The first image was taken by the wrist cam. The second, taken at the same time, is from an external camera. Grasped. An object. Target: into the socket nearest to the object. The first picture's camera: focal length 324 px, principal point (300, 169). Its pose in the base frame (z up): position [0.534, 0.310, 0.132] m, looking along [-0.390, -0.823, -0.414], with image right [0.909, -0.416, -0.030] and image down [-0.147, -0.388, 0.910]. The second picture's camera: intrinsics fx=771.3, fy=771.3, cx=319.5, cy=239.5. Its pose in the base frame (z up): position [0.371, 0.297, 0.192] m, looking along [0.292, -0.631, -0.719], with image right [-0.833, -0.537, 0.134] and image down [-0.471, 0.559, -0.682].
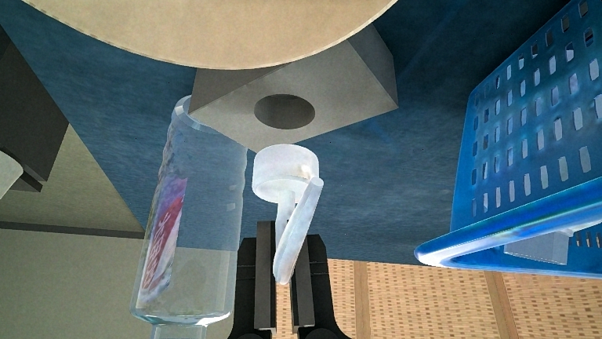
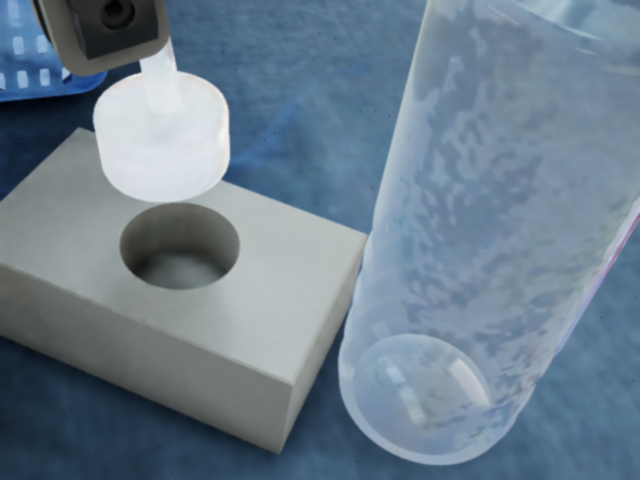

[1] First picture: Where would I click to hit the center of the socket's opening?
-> (284, 113)

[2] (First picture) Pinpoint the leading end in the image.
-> (286, 159)

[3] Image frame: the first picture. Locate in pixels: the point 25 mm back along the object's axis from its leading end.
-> (285, 208)

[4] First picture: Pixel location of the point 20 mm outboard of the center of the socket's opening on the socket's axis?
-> (282, 146)

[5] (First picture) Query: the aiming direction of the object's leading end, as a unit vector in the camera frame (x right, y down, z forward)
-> [0.00, -0.88, 0.48]

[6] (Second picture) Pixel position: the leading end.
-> (167, 162)

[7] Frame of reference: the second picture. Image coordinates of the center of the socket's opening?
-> (180, 244)

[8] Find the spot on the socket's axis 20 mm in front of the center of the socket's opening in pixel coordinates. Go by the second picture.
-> (181, 190)

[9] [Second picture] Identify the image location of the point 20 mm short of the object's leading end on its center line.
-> (159, 96)

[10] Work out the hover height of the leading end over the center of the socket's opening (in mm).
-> 28.5

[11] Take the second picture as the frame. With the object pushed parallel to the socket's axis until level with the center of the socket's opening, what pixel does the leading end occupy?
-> (168, 240)

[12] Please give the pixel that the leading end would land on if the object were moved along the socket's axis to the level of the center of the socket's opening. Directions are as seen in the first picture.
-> (289, 110)

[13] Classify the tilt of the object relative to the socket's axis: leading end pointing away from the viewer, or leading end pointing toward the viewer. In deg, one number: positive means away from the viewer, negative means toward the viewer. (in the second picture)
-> 0.1

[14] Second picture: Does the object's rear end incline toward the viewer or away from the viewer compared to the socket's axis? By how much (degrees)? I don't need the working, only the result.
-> 0.1° toward

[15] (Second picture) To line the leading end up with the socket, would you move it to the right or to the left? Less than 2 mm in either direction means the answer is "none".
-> right

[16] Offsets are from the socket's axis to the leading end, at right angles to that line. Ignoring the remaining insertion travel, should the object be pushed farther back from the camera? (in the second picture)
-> No.

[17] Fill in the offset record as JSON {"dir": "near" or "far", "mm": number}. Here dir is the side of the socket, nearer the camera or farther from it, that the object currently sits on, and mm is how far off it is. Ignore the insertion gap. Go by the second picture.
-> {"dir": "far", "mm": 1.2}

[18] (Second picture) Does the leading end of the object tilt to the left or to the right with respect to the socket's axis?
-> right
